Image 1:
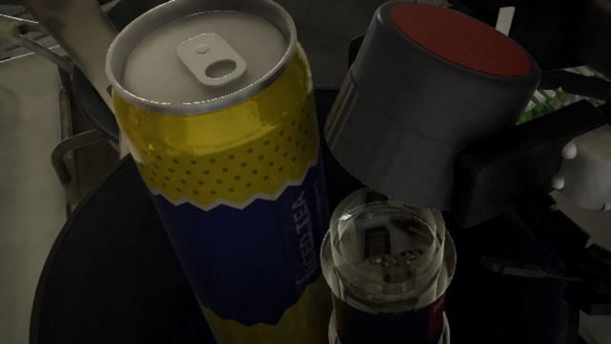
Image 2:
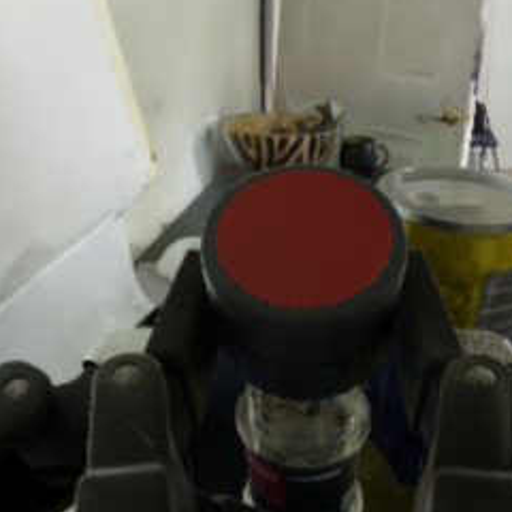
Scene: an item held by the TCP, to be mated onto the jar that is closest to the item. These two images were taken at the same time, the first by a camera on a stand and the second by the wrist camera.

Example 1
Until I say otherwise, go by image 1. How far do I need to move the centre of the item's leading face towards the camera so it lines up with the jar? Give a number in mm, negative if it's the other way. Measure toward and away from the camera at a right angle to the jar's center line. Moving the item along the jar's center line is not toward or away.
3.2
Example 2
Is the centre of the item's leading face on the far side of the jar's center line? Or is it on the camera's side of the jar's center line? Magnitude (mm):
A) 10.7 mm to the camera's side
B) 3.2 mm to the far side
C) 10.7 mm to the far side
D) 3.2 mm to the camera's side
B
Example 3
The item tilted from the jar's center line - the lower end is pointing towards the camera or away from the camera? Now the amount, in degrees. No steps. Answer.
towards, 14 deg
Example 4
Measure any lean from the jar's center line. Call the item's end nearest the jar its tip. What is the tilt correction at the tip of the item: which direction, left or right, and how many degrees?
Right, 22°
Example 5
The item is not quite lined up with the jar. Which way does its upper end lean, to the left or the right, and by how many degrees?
To the right, 22°
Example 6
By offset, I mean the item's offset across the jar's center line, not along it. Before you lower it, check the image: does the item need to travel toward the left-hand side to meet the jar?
Yes
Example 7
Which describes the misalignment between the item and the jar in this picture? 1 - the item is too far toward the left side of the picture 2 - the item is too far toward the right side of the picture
2
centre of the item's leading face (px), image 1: x=404, y=154
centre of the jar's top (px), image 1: x=386, y=225
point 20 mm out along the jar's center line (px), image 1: x=385, y=179
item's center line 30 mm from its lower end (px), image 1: x=453, y=51
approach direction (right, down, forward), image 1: [0.11, 0.68, 0.73]
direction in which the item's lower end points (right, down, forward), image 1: [-0.29, 0.78, 0.56]
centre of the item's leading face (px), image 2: x=304, y=318
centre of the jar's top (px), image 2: x=304, y=380
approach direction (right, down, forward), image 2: [-0.02, 0.94, 0.34]
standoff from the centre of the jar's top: 26.4 mm
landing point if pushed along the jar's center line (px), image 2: x=304, y=394
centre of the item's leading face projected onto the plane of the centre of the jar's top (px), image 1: x=403, y=217
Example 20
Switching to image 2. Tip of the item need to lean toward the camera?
Yes
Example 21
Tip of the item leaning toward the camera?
No
